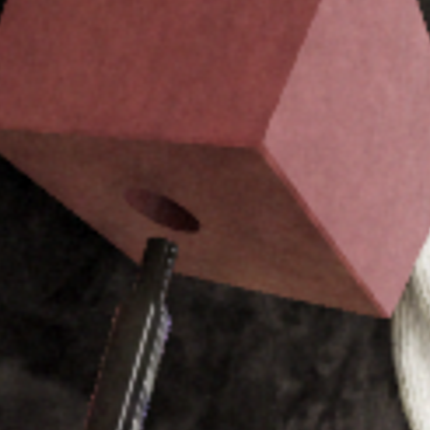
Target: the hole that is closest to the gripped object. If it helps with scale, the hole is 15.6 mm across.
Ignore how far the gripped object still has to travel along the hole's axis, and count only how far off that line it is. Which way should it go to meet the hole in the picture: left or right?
Left

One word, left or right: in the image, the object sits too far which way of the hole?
right

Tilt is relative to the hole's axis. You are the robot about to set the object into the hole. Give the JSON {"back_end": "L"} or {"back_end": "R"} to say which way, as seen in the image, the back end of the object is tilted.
{"back_end": "R"}

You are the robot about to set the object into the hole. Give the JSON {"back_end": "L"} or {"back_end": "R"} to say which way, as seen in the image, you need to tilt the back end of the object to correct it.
{"back_end": "L"}

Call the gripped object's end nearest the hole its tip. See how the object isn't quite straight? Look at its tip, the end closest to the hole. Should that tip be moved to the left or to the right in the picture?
Right

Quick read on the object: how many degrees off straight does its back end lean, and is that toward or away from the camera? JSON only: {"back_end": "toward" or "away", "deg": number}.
{"back_end": "toward", "deg": 9.6}
